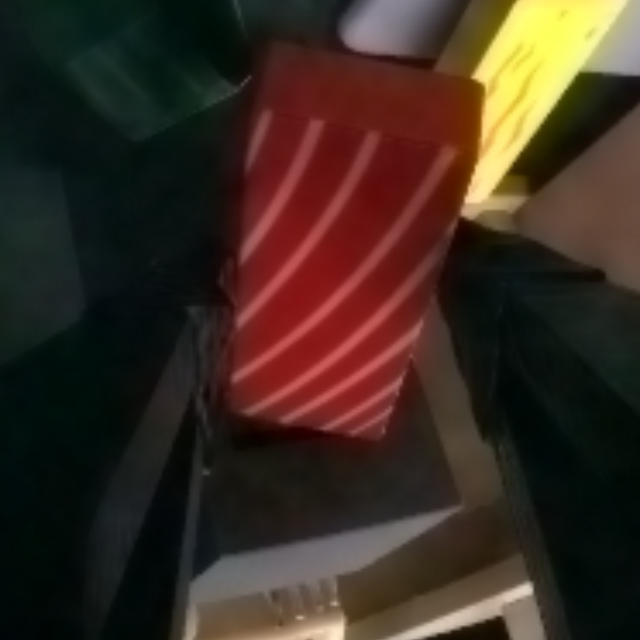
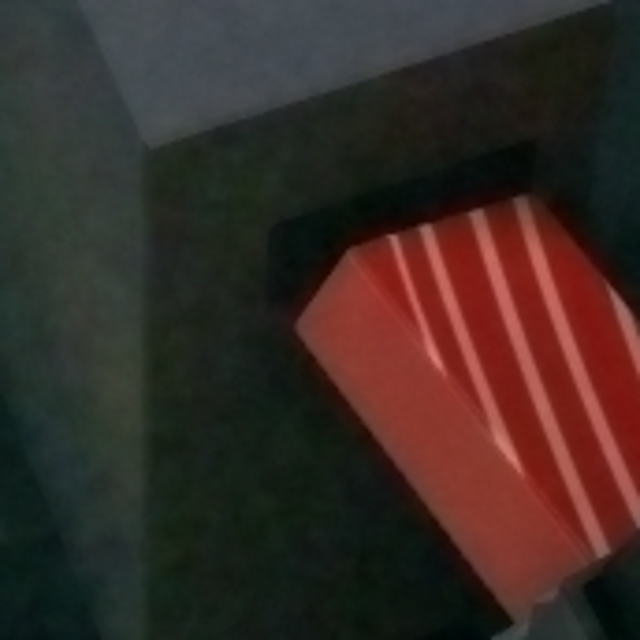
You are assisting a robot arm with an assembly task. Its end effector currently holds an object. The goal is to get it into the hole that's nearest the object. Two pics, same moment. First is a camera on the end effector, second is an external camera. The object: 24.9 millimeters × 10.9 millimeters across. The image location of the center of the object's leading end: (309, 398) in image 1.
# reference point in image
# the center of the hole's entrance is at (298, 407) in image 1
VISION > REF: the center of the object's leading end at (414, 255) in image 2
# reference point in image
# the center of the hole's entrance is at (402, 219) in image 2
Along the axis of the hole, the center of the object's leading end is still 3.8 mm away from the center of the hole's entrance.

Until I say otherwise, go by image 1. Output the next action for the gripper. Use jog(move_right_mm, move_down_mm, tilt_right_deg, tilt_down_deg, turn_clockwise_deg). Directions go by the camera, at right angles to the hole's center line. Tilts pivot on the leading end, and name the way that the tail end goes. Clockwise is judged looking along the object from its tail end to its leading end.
jog(-0.5, 0.1, 14, 3, -27)

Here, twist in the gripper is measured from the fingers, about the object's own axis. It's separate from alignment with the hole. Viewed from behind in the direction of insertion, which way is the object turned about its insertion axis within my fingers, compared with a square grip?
Clockwise

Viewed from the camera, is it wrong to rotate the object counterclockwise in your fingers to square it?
No
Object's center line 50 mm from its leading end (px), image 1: (345, 227)
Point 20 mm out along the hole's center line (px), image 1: (342, 360)
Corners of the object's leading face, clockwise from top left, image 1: (240, 354), (390, 383), (380, 442), (226, 412)
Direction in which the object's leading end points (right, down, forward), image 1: [-0.07, 0.69, 0.72]
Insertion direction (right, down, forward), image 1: [-0.31, 0.62, 0.72]
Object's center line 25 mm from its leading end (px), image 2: (586, 476)
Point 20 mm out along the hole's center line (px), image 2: (496, 401)
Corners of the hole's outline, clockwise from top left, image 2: (268, 226), (538, 136), (528, 213), (265, 304)
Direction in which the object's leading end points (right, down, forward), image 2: [-0.61, -0.66, 0.44]
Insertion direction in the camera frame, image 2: [-0.45, -0.64, 0.62]
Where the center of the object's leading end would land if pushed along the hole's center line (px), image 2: (397, 221)
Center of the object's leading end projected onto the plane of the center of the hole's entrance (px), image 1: (301, 406)

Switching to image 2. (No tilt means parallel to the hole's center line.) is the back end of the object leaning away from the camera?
yes

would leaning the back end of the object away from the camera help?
no
